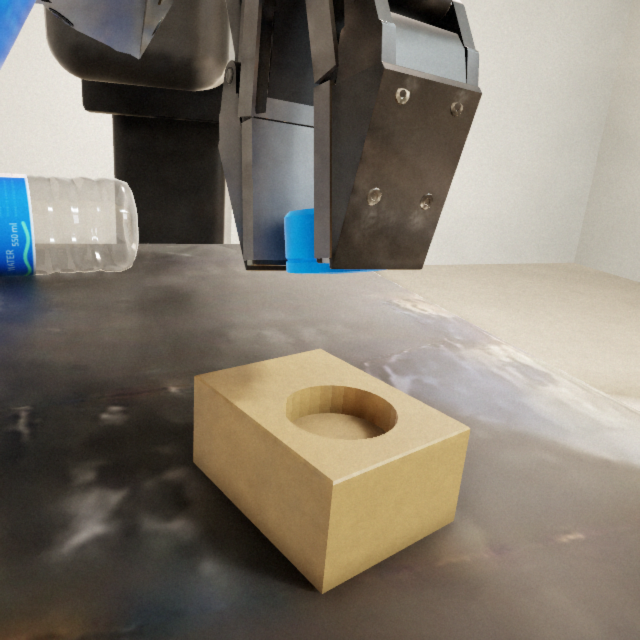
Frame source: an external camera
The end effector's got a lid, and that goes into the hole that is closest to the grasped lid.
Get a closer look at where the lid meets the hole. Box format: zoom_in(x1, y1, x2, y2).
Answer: zoom_in(180, 250, 530, 600)
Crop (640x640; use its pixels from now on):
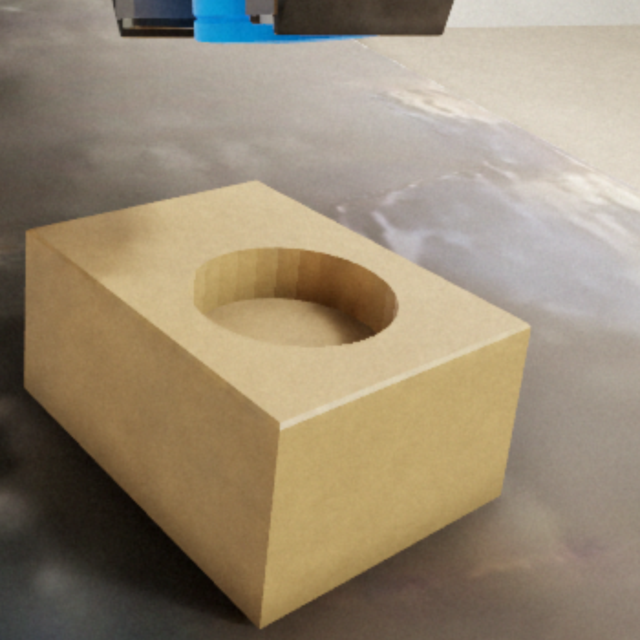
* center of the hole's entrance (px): (293, 292)
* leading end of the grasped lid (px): (301, 37)
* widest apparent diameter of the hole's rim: 211 px
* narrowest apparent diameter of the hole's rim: 97 px
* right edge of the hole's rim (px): (398, 303)
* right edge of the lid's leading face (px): (408, 31)
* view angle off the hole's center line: 63°
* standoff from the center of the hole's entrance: 38.3 mm
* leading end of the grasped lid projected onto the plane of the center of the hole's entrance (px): (278, 282)
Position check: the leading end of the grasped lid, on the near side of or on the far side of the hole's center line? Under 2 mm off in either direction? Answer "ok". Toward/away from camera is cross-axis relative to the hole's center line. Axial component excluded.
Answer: far side
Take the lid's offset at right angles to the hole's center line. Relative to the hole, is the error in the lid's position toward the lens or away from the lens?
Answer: Away from the lens
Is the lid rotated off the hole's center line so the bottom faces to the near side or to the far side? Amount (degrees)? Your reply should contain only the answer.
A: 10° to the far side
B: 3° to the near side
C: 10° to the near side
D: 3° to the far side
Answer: C
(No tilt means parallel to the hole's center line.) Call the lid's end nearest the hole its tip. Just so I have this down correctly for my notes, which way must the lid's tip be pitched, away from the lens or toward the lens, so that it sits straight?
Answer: Away
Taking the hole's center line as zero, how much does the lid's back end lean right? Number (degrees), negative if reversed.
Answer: -8
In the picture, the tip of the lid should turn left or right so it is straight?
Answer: left
